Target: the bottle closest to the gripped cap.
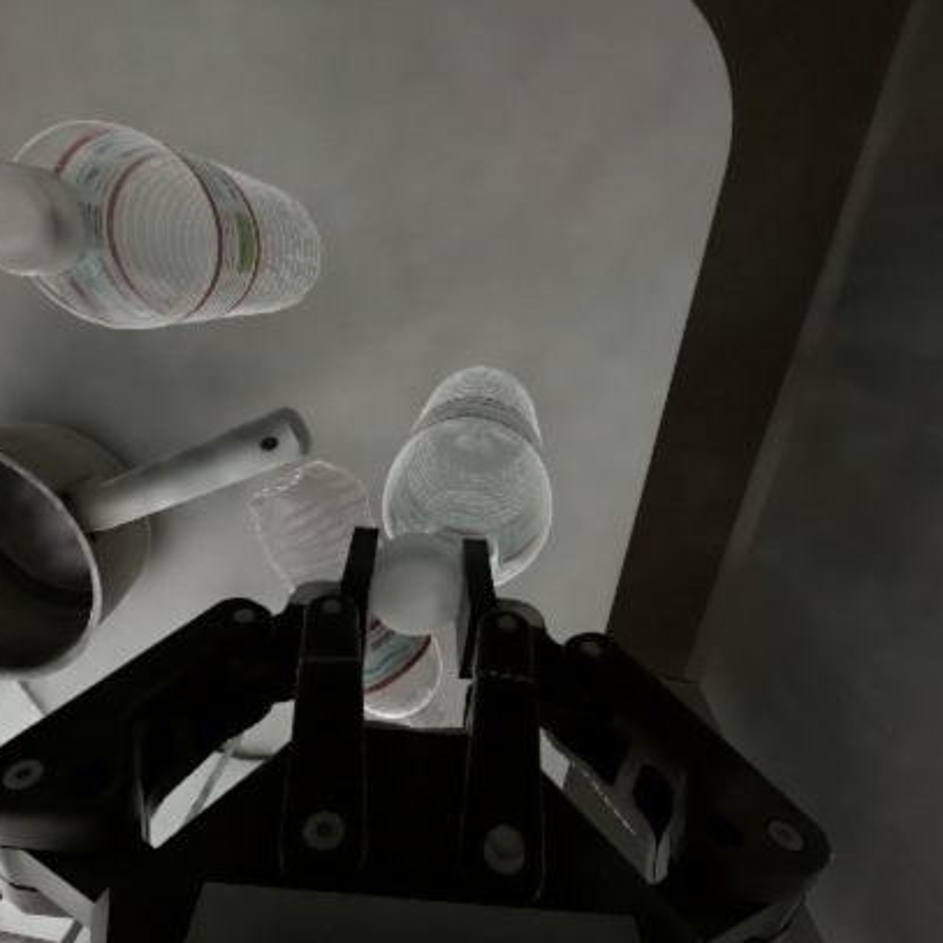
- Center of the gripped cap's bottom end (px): (417, 577)
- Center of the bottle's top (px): (459, 547)
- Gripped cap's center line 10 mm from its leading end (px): (416, 591)
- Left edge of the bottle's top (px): (415, 537)
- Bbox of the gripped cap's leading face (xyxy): [369, 532, 464, 620]
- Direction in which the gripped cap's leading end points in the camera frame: [-0.01, -0.29, 0.96]
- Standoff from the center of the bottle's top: 17.8 mm
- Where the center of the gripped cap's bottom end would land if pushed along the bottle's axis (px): (424, 551)
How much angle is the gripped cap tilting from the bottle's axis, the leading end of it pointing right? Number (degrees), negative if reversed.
-6
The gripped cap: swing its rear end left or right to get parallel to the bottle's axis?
Left
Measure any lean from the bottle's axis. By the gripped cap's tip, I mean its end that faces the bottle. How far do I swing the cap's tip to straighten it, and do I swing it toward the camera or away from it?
6°, toward the camera
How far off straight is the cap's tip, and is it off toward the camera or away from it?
6°, away from the camera
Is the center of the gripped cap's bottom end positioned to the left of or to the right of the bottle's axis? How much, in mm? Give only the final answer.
Left, 10.7 mm
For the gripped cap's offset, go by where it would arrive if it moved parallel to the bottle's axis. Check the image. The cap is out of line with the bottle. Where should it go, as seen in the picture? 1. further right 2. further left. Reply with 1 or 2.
1
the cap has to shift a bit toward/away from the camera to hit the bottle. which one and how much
toward, 4.0 mm
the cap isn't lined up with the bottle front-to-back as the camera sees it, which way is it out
back, away from the camera
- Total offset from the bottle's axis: 11.4 mm
